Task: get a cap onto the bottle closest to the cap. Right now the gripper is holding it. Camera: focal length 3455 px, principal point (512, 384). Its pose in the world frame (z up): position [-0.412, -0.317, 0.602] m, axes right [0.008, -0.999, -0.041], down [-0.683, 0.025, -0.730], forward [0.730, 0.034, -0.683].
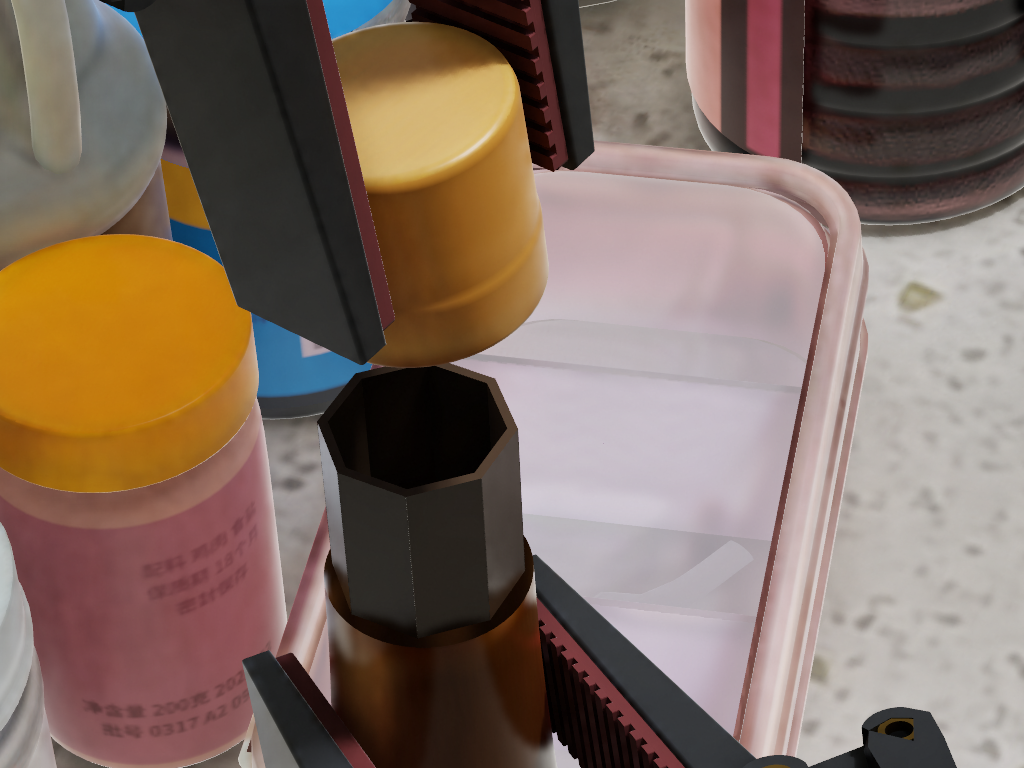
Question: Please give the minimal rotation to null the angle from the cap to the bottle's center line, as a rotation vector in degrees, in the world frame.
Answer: [6, 1, 0]
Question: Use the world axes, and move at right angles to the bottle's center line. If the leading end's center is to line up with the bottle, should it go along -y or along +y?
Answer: +y
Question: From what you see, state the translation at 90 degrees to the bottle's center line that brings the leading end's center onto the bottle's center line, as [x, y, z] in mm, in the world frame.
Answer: [3.6, 3.4, 0.0]
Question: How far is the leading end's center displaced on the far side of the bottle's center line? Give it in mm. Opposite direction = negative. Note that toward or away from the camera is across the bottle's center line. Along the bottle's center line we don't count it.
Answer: -3.9
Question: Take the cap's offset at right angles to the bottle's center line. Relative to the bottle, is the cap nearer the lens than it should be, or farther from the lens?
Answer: Nearer
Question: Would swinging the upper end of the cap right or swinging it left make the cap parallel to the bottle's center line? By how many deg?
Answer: 5.9° right
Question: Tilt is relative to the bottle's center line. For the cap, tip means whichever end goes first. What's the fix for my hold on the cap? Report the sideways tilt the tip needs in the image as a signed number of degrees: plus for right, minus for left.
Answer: -5.9°
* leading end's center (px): (428, 284)
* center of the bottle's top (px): (416, 424)
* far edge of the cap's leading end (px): (421, 205)
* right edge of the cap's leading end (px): (549, 265)
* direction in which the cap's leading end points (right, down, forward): [0.14, 0.71, 0.68]
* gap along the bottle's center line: 29.3 mm
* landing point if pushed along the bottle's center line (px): (440, 441)
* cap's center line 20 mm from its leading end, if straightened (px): (419, 169)
